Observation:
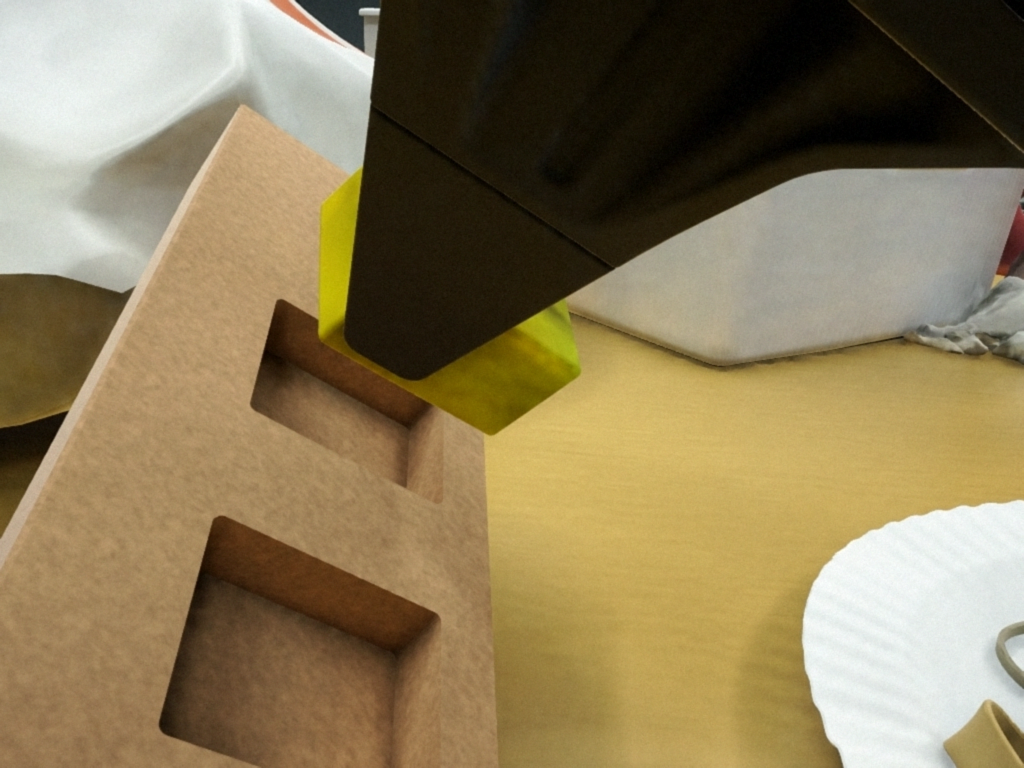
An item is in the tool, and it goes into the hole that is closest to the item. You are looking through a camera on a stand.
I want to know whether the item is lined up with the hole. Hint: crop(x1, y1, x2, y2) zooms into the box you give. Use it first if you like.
crop(0, 50, 570, 620)
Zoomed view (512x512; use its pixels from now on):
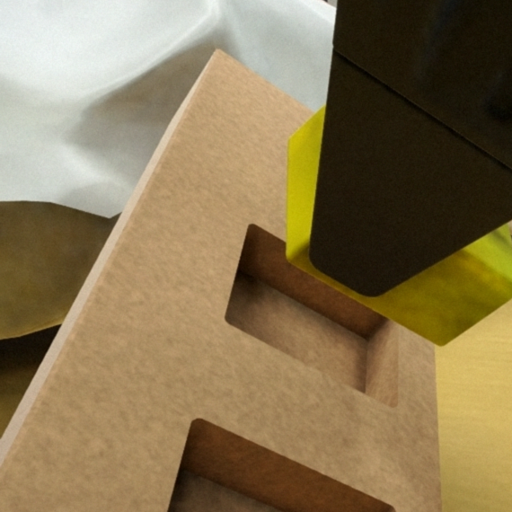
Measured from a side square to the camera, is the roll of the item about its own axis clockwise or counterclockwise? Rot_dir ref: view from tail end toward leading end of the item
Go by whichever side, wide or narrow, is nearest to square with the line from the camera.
Counterclockwise
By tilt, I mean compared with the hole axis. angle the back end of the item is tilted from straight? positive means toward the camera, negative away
+3°
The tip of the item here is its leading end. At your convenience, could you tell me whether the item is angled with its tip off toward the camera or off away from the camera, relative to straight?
Away
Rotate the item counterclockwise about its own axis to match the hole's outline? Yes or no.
No
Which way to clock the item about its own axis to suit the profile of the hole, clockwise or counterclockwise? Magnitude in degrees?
10° clockwise
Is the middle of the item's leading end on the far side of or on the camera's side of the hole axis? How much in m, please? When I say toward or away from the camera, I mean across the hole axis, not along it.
0.0054 m to the camera's side
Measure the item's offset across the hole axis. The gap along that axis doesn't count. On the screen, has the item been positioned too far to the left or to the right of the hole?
It has been positioned too far to the left.
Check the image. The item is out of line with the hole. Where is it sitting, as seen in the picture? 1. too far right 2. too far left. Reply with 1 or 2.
2
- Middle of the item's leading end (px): [363, 245]
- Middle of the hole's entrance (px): [321, 313]
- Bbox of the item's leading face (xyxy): [280, 139, 442, 351]
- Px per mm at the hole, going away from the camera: 3.2
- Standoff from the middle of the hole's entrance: 0.0188 m
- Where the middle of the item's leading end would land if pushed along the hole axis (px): [301, 319]
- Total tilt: 9°
